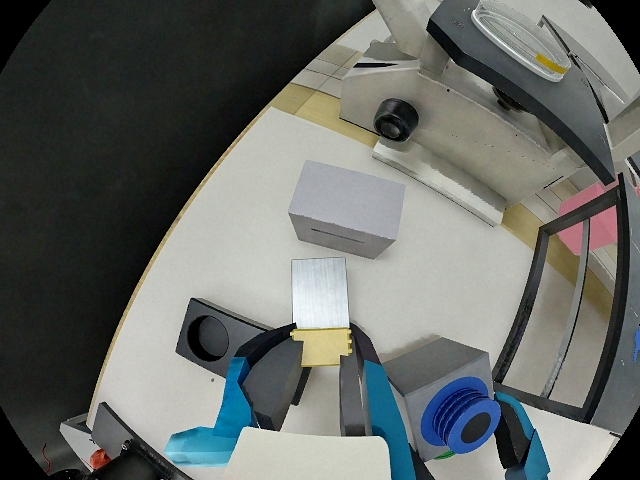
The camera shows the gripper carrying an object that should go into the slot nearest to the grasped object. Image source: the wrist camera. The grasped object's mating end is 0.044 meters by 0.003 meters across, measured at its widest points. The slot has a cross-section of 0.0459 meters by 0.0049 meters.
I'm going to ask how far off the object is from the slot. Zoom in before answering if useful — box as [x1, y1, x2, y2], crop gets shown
[210, 200, 420, 410]
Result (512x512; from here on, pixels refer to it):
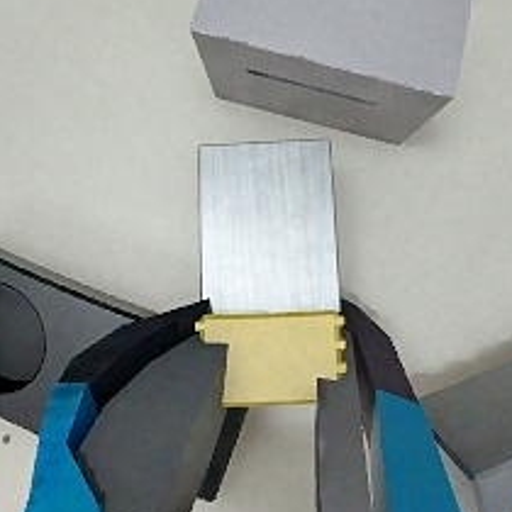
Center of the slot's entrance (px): (311, 87)
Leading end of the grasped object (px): (264, 142)
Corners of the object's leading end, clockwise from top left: (200, 144), (328, 137), (328, 140), (201, 146)
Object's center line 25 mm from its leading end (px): (267, 216)
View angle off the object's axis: 73.8 degrees
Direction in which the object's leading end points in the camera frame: [-0.04, -0.94, 0.35]
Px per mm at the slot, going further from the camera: 0.8
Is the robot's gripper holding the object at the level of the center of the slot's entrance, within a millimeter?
No
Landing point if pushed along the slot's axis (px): (282, 78)
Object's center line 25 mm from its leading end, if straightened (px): (243, 214)
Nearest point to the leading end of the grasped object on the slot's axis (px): (294, 151)
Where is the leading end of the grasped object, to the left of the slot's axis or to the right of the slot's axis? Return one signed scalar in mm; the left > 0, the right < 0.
+10.5
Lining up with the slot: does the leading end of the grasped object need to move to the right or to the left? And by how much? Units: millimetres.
10.5 mm right
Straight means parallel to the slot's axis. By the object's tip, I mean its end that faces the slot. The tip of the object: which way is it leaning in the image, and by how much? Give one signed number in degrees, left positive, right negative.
17.3°
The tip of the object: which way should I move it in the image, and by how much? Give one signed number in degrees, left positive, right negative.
-17.3°
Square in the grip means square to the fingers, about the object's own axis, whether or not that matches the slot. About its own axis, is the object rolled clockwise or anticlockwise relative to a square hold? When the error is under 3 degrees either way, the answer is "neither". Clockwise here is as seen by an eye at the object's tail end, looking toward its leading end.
neither
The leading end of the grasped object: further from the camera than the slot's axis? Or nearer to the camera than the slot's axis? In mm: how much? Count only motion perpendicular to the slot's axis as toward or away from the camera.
Hard to tell from this view: somewhere between 5.0 mm nearer and 8.0 mm further. I'd look again from closer, or from another side.
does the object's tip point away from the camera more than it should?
yes
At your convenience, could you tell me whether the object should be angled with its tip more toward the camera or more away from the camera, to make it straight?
Toward
